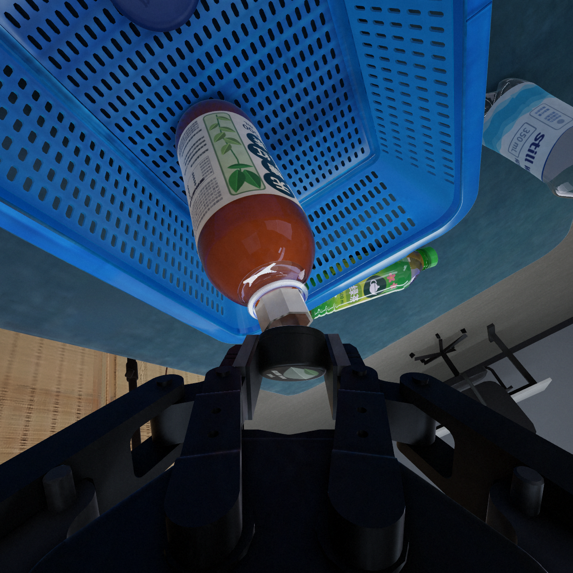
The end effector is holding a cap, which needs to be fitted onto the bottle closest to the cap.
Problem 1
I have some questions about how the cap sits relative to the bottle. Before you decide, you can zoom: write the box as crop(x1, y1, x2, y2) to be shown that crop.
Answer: crop(240, 300, 360, 420)
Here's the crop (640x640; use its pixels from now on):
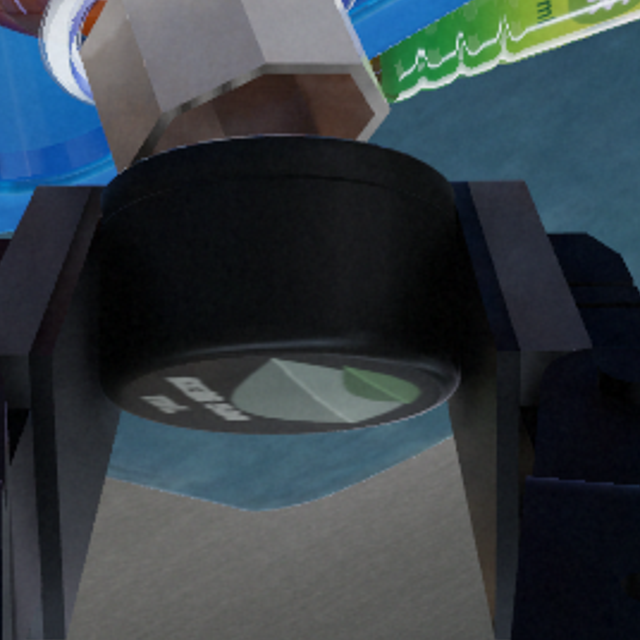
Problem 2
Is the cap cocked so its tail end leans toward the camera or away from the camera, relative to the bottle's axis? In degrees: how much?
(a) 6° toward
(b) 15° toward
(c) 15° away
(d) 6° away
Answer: d
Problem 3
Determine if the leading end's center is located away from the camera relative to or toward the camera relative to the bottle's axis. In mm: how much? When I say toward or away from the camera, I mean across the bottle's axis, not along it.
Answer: 0.1 mm toward
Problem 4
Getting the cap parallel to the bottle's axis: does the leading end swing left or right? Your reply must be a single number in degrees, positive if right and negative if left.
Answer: -19
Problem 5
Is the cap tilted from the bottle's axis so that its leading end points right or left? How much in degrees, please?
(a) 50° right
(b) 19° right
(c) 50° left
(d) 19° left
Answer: b
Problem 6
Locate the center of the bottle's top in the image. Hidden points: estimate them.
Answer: (258, 145)
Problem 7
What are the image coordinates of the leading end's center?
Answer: (277, 199)
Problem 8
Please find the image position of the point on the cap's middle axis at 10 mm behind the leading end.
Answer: (279, 312)
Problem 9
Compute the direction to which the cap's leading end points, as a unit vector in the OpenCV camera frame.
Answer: [-0.01, -0.87, 0.49]
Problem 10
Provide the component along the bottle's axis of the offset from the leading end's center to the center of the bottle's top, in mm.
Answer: 5.7
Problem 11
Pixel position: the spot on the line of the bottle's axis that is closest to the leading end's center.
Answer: (279, 199)
